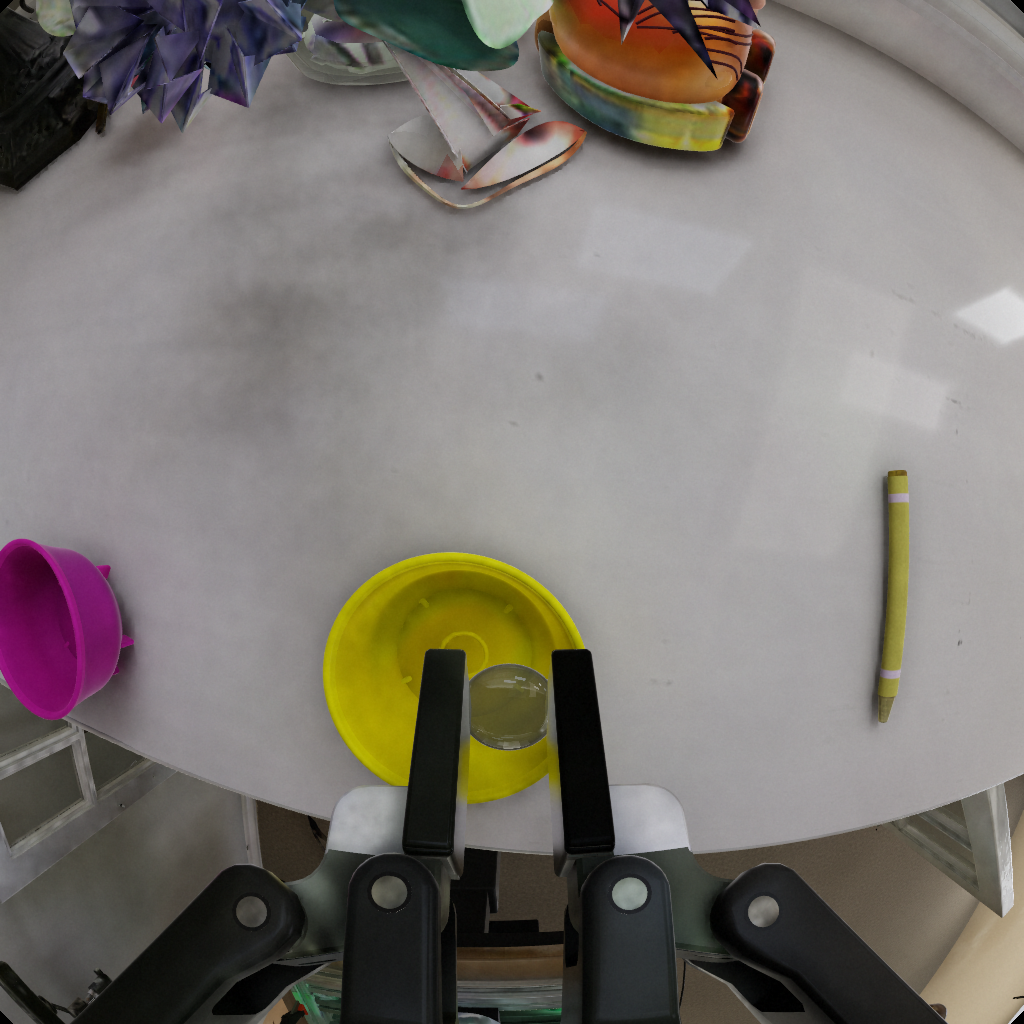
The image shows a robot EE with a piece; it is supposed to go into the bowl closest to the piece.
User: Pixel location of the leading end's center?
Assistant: (508, 700)

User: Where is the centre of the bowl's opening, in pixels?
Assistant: (452, 689)

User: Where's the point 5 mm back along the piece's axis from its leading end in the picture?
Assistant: (508, 713)

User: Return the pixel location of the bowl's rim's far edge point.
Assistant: (439, 797)

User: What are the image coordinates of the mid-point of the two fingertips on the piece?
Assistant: (509, 681)

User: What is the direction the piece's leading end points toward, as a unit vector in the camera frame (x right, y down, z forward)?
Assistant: [-0.02, -0.14, 0.99]

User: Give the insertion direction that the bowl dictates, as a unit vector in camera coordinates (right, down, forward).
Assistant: [-0.02, 0.03, 1.00]

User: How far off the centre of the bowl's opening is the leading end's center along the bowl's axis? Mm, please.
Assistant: 6.2 mm

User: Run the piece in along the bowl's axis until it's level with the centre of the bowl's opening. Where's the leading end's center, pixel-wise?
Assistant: (508, 691)

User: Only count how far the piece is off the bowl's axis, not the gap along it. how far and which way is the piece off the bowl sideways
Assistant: 11.9 mm right

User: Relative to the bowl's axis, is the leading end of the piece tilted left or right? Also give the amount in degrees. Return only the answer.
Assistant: 2° left

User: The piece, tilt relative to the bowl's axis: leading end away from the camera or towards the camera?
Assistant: towards
